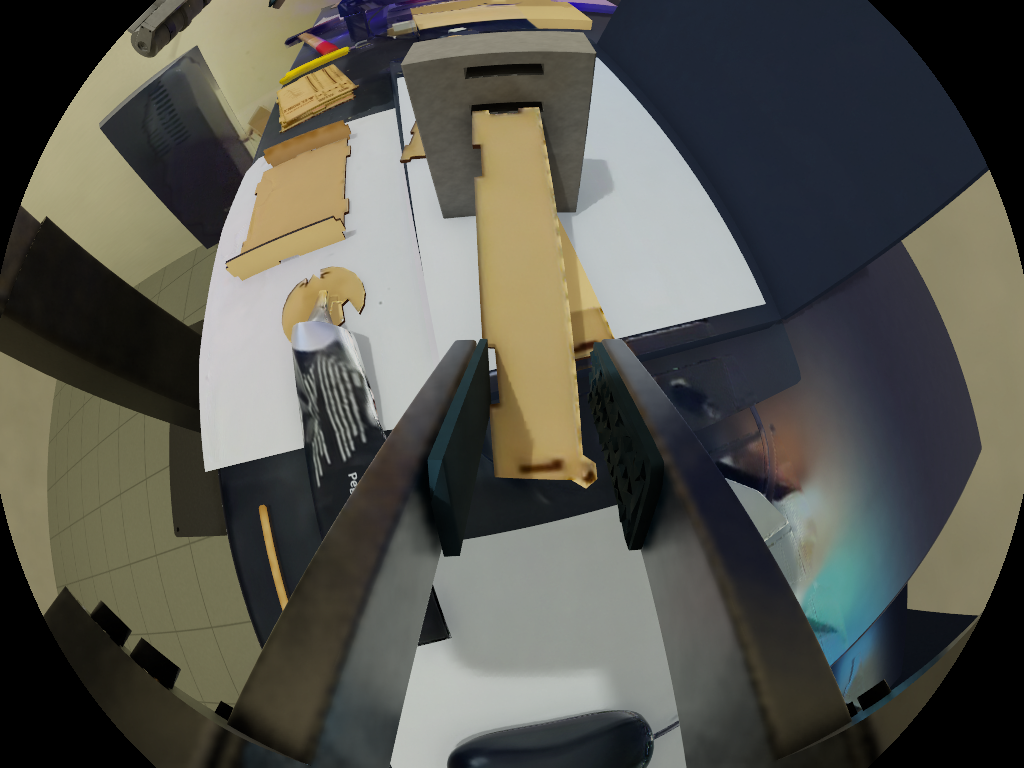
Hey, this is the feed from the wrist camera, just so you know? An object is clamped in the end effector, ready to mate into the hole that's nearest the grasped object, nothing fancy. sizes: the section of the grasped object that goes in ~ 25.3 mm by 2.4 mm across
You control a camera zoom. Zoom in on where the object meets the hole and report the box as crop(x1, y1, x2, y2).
crop(360, 40, 640, 320)
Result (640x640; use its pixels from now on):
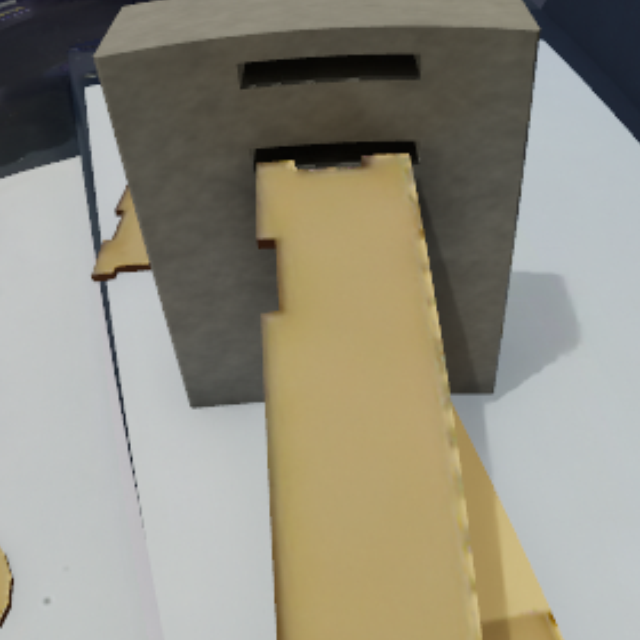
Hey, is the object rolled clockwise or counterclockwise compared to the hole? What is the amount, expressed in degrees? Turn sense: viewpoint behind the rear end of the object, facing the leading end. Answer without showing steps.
0°
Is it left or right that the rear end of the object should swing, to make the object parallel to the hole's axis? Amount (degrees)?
2° left
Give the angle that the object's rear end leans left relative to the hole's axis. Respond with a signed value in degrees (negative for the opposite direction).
-2
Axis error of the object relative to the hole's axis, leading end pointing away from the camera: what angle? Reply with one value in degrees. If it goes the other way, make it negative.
-13
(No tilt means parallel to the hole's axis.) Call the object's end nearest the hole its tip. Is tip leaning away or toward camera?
toward
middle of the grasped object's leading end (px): (333, 161)
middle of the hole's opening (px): (334, 154)
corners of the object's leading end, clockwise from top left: (256, 163), (409, 152), (408, 162), (258, 172)
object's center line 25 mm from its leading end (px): (342, 265)
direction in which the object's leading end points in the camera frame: [-0.07, -0.99, 0.09]
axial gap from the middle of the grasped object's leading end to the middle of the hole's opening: 1.5 mm
